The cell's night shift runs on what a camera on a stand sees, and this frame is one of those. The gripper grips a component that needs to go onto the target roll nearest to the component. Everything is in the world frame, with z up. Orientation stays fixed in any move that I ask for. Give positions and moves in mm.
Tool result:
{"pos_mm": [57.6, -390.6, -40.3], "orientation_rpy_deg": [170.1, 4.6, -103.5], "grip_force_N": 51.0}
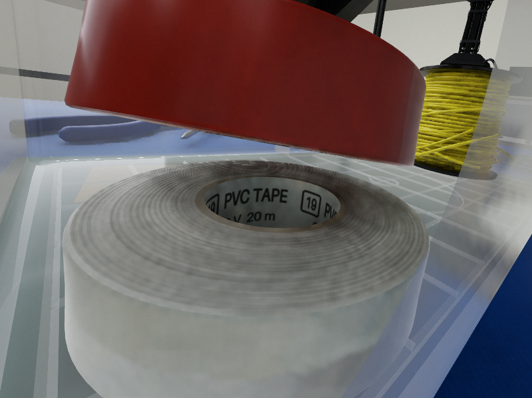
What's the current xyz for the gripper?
[57.6, -390.6, -40.3]
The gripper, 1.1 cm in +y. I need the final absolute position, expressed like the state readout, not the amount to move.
[57.6, -379.6, -40.3]
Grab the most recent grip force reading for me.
51.0 N
